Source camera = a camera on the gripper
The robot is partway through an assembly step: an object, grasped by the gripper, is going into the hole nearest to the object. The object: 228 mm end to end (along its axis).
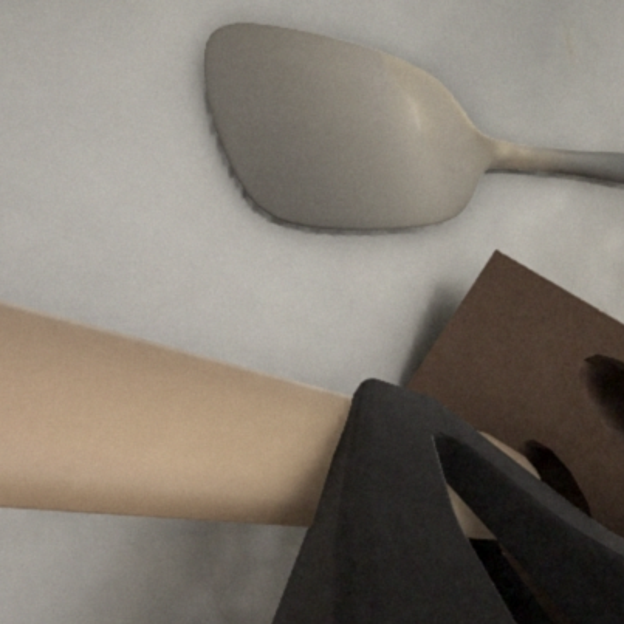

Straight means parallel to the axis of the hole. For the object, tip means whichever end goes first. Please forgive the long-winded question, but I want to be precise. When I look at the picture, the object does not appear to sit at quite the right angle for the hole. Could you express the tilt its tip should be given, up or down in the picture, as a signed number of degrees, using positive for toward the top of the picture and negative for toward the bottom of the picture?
+2°
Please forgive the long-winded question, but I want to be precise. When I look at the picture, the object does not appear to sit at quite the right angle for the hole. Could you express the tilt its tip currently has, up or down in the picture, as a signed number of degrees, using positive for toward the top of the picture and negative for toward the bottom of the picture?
-2°
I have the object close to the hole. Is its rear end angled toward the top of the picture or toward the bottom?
Top
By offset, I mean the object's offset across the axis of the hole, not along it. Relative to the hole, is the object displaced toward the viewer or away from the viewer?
Away from the viewer
